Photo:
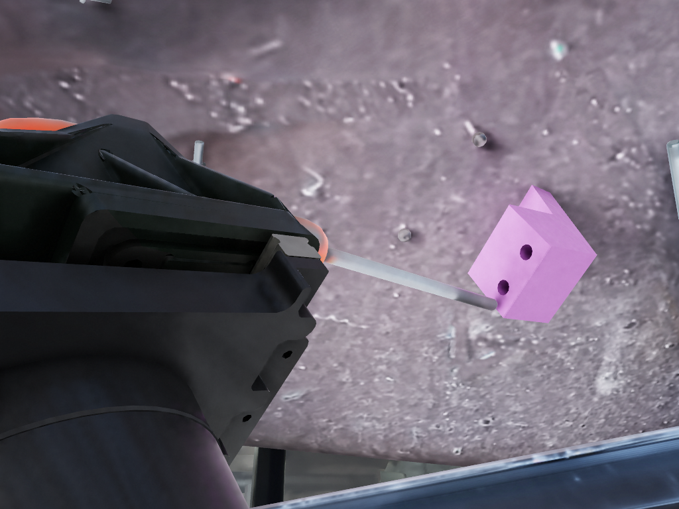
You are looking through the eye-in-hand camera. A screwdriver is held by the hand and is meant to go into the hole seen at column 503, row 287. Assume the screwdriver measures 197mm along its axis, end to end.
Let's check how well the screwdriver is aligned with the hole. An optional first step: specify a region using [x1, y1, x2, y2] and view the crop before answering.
[430, 250, 540, 360]
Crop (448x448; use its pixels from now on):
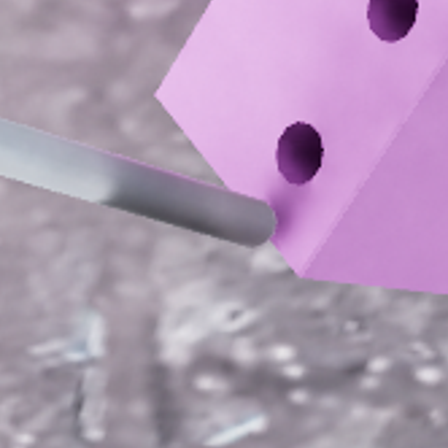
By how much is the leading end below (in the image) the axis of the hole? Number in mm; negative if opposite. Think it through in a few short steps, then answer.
Leading end at [264, 226], hole at [299, 153]
Gap along the axis ≈ 0.2 mm
Pushed straight in, it lands at [265, 226]
Its miss has a component of 77.4 px toward the bottom of the picture
Scale that way ≈ 9.61 px/mm
Offset = 77.4 / 9.61 = 8.1 mm
Final answer: 8.1
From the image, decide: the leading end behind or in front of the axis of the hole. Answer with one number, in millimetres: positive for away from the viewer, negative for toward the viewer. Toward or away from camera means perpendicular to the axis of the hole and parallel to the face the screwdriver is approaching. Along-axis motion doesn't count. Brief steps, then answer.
Leading end at [264, 226], hole at [299, 153]
Gap along the axis ≈ 0.2 mm
Pushed straight in, it lands at [265, 226]
Its miss has a component of 24.1 px away from the viewer
Scale that way ≈ 6.86 px/mm
Offset = 24.1 / 6.86 = 3.5 mm
Final answer: 3.5
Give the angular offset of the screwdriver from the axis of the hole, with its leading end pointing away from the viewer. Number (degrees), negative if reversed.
1
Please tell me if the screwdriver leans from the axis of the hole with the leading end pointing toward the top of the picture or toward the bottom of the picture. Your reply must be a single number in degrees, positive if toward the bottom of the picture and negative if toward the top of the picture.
8
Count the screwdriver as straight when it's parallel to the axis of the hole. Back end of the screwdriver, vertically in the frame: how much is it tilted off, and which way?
8°, up
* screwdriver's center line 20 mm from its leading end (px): [122, 182]
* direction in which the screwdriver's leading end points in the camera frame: [0.83, 0.26, 0.48]
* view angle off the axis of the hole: 46°
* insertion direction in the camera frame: [0.87, 0.13, 0.48]
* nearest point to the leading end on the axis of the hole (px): [297, 153]
